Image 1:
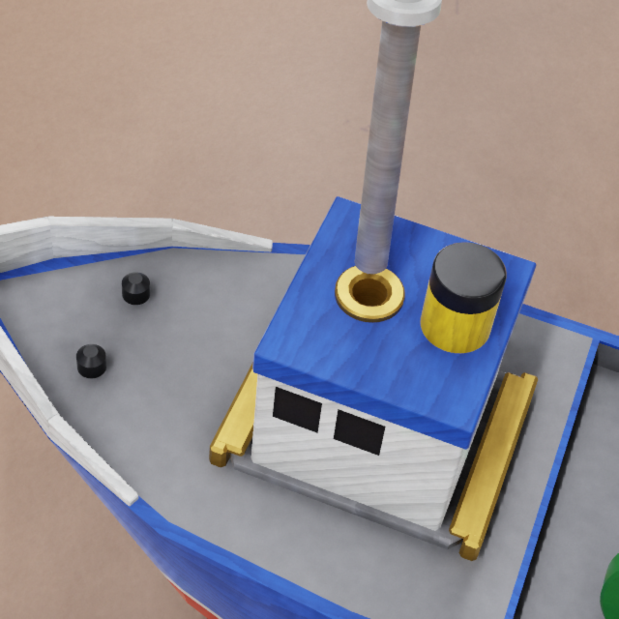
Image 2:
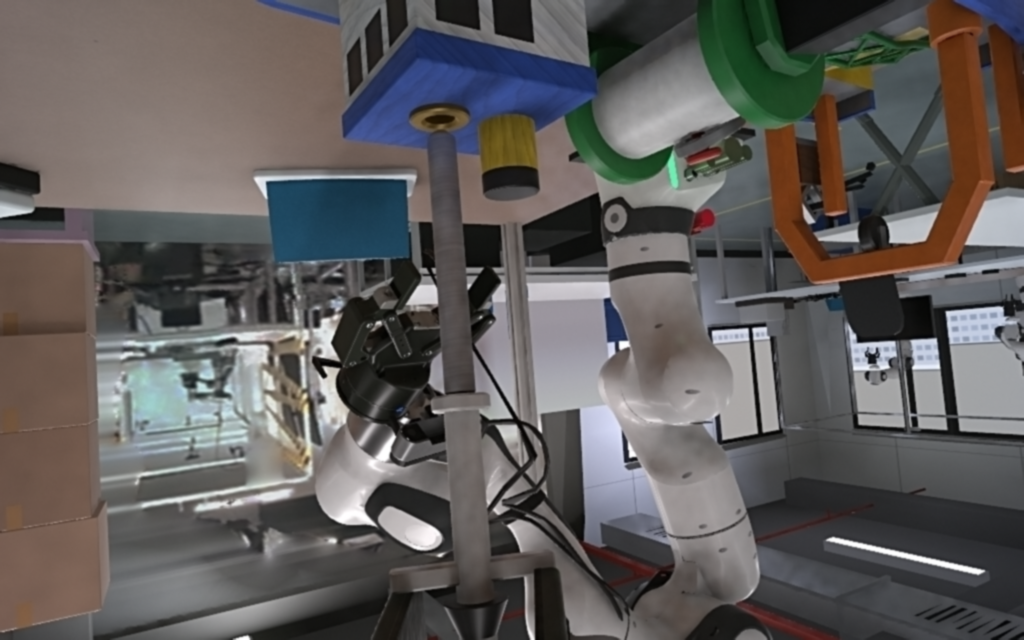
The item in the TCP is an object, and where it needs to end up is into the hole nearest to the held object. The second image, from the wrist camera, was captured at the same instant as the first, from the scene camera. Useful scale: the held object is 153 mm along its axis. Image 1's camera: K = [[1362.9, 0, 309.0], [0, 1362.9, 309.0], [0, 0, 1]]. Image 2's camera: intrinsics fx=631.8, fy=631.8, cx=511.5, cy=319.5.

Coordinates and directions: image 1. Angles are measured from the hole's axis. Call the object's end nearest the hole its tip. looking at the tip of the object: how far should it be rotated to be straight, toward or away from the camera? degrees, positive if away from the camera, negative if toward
+7°
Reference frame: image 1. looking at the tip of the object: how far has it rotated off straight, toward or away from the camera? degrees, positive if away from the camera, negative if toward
-7°
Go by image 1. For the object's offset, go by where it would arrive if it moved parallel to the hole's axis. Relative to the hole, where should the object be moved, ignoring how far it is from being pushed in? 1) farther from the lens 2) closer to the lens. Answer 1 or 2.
2
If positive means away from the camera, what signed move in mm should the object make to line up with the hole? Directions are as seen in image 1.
-3 mm
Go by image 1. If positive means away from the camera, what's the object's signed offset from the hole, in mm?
+3 mm
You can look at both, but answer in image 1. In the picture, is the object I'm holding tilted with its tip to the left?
No
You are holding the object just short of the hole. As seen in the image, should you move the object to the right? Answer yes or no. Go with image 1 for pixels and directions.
Yes
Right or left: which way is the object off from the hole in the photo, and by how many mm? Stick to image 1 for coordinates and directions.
Left, 1 mm
